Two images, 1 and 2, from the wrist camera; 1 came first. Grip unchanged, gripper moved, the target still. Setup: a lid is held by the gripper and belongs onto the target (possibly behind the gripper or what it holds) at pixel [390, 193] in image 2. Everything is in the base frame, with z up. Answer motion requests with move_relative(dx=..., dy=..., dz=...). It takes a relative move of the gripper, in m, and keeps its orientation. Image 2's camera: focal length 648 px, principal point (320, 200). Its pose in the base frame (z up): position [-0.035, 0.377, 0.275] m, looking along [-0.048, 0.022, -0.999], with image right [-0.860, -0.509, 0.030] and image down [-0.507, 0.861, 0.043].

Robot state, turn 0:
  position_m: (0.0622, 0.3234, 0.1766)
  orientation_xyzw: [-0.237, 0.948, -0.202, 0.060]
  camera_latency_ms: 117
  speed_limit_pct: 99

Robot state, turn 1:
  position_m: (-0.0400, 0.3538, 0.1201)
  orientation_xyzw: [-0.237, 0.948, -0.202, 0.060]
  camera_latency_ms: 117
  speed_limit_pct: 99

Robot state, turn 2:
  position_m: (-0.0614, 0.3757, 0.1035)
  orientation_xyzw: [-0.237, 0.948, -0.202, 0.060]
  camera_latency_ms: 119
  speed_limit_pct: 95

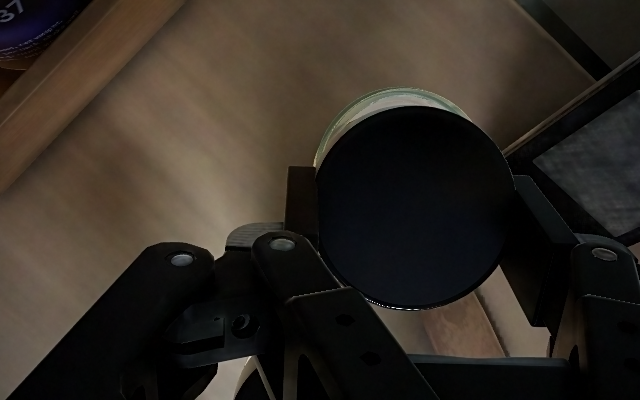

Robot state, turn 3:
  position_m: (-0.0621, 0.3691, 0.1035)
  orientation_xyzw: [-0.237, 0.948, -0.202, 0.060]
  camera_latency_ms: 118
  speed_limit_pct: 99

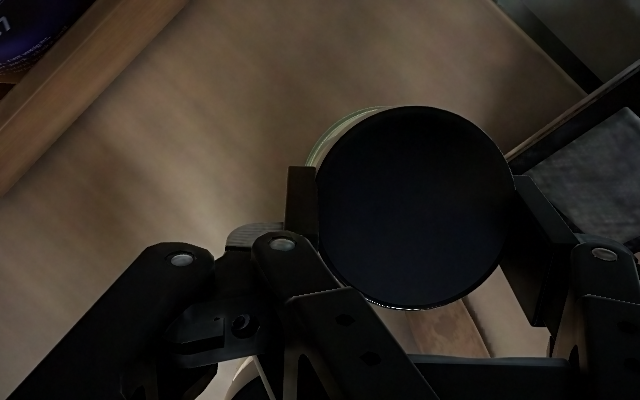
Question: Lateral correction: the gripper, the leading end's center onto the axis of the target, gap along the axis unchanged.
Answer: move_relative(dx=0.0040, dy=-0.0006, dz=0.0000)

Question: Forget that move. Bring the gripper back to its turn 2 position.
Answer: move_relative(dx=0.0007, dy=0.0066, dz=0.0000)
